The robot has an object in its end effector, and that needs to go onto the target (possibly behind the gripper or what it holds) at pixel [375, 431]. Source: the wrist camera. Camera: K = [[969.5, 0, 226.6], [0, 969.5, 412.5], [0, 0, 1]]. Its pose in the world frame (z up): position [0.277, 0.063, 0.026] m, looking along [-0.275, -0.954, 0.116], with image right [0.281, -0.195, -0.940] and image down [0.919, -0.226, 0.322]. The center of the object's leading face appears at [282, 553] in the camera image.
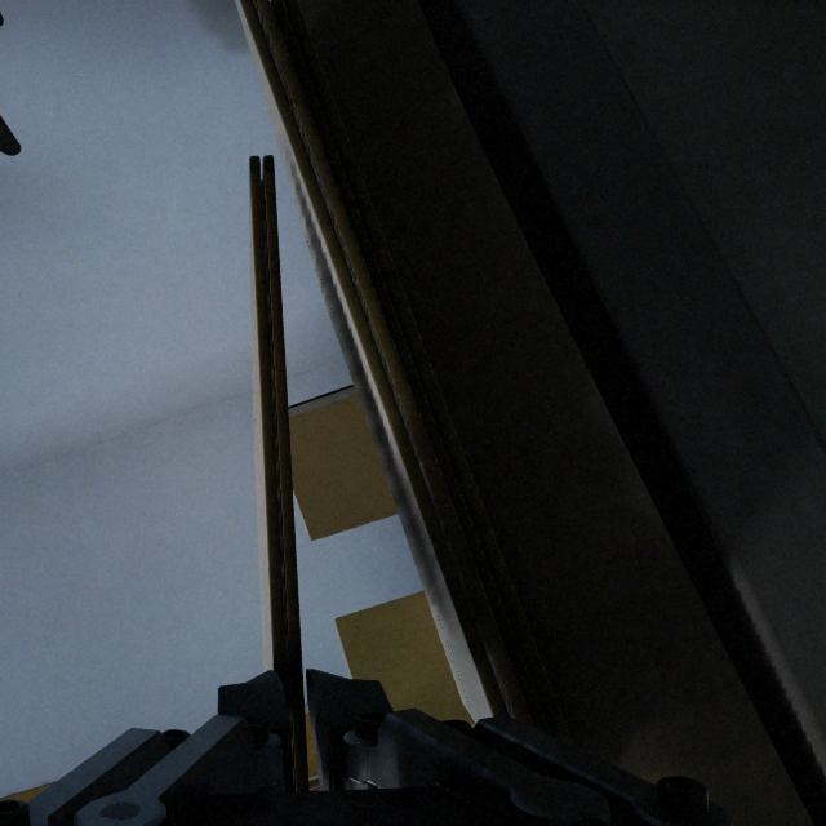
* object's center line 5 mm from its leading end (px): [268, 553]
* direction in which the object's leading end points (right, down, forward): [1.00, -0.04, -0.01]
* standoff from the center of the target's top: 43 mm
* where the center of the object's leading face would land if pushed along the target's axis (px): [405, 513]
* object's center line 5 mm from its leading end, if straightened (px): [268, 557]
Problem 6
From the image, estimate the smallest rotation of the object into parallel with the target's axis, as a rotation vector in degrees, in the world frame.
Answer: [10, 14, 0]
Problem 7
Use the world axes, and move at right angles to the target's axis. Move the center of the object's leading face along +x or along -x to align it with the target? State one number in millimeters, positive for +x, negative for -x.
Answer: -31
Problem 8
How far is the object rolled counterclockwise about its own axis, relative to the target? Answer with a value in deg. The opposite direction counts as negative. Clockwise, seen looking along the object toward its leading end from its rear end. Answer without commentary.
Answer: 2
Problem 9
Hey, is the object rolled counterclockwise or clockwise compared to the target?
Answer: counterclockwise
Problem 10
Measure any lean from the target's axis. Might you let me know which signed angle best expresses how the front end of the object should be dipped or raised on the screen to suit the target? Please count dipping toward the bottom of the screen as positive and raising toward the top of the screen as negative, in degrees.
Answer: -16°
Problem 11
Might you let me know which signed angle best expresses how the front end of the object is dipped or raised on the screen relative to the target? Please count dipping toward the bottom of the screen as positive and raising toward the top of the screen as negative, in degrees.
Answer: +16°
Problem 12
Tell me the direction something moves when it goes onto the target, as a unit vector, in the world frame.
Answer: [0.00, 0.00, -1.00]
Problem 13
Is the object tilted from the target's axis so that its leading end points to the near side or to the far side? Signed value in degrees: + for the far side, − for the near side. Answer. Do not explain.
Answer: 8
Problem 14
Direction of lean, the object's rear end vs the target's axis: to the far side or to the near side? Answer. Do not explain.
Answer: near side
